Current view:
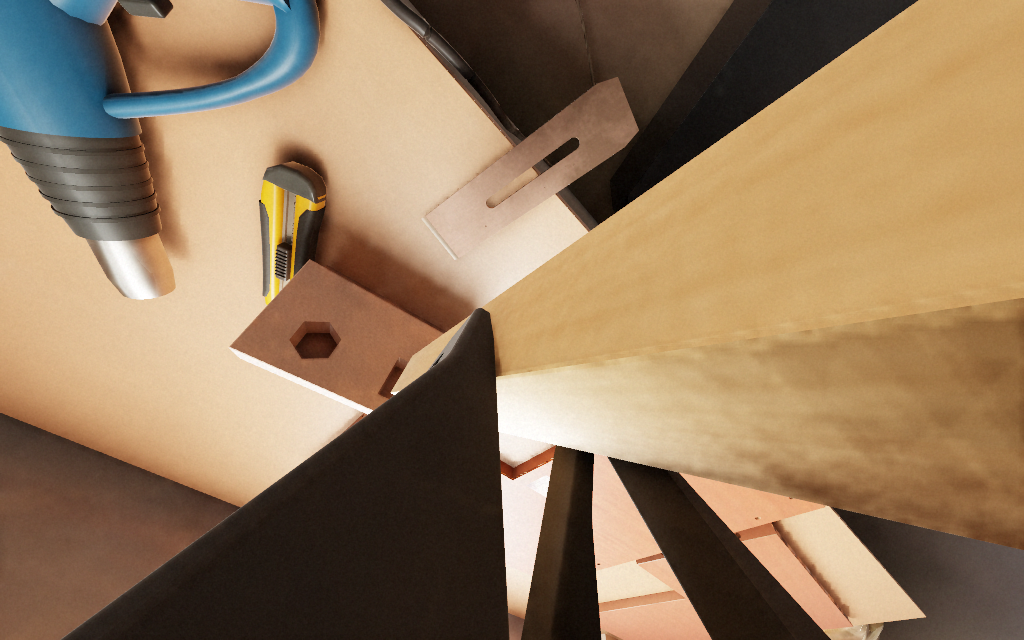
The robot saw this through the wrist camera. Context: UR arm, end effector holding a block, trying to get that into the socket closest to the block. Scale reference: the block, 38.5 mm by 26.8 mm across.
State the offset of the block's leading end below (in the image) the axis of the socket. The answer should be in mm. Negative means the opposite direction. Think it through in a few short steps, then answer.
Leading end at (428, 387), socket at (414, 387)
Gap along the axis ≈ 48.1 mm
Pushed straight in, it lands at (412, 396)
Its miss has a component of 9.5 px toward the bottom of the picture
Scale that way ≈ 1.31 px/mm
Offset = 9.5 / 1.31 = 7.3 mm
Answer: +7.3
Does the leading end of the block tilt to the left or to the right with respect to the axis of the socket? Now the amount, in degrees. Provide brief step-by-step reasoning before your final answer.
Leading end at (428, 387)
50 mm back along its center line: (449, 384)
If it were straight, that would be at (453, 373)
The difference has a component of 2.8 px to the left
At about 1.88 px/mm, that's 2.8 / 1.88 = 1.5 mm
Its back end leans asin(1.5 / 50) = 2° that way, so its leading end points to the right
Answer: right, 2°
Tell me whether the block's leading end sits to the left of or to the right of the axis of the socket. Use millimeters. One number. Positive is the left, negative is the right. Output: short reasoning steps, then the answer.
Leading end at (428, 387), socket at (414, 387)
Gap along the axis ≈ 48.1 mm
Pushed straight in, it lands at (412, 396)
Its miss has a component of 0.5 px to the left
Scale that way ≈ 1.31 px/mm
Offset = 0.5 / 1.31 = 0.4 mm
Answer: +0.4
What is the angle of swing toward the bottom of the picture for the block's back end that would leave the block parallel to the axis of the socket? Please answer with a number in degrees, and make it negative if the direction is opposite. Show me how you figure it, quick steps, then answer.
Leading end at (428, 387)
50 mm back along its center line: (449, 384)
If it were straight, that would be at (453, 373)
The difference has a component of 11.3 px toward the bottom of the picture
At about 1.94 px/mm, that's 11.3 / 1.94 = 5.8 mm
Its back end leans asin(5.8 / 50) = 7° that way, so its leading end points toward the top of the picture
Answer: -7
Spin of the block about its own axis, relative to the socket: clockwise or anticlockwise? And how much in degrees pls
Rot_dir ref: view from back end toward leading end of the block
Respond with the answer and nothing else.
clockwise, 1°
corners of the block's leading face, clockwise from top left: (412, 355), (463, 382), (444, 419), (390, 392)
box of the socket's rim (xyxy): [377, 357, 446, 417]
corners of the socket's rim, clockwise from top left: (398, 357), (446, 381), (429, 417), (377, 393)
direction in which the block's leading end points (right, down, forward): [-0.45, 0.22, 0.87]
